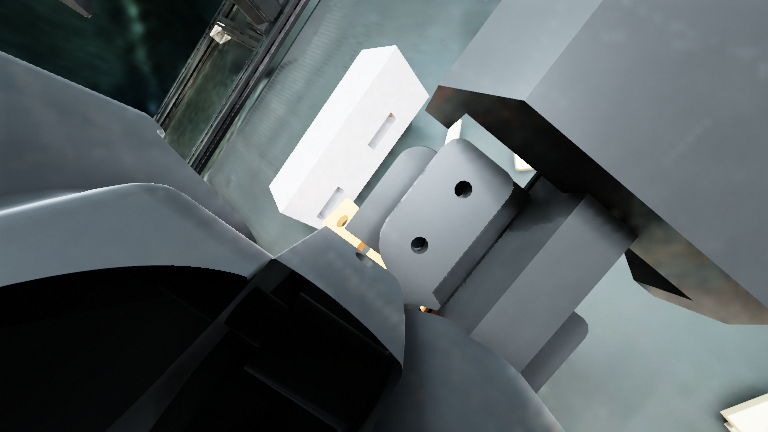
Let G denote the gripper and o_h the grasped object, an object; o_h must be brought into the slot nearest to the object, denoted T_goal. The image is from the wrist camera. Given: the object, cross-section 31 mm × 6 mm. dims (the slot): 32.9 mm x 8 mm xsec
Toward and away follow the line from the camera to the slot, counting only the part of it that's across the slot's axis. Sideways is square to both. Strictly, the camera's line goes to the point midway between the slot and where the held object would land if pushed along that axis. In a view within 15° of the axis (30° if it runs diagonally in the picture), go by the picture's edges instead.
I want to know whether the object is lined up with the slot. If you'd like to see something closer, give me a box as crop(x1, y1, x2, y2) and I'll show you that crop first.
crop(290, 160, 400, 270)
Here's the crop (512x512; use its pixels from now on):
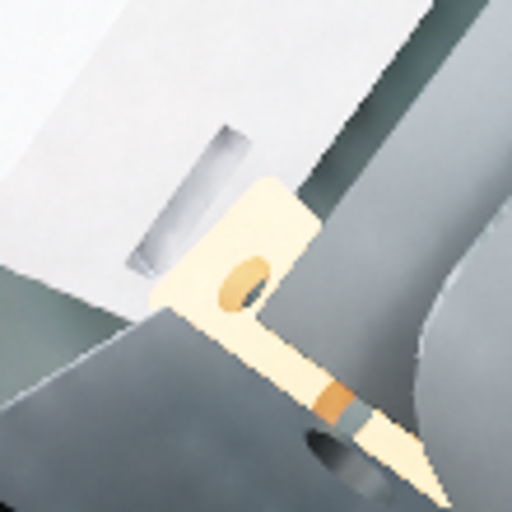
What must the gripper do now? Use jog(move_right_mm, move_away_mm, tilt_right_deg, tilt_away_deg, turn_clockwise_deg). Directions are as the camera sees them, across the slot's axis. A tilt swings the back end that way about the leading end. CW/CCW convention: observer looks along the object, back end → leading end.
jog(0.3, -0.3, 1, 0, -10)
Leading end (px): [218, 241]
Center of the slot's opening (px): [189, 203]
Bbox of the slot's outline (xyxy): [121, 121, 255, 281]
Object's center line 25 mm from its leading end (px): [273, 310]
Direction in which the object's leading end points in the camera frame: [-0.50, -0.46, 0.73]
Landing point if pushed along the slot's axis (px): [188, 205]
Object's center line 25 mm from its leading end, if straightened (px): [274, 310]
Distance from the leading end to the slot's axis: 0 mm
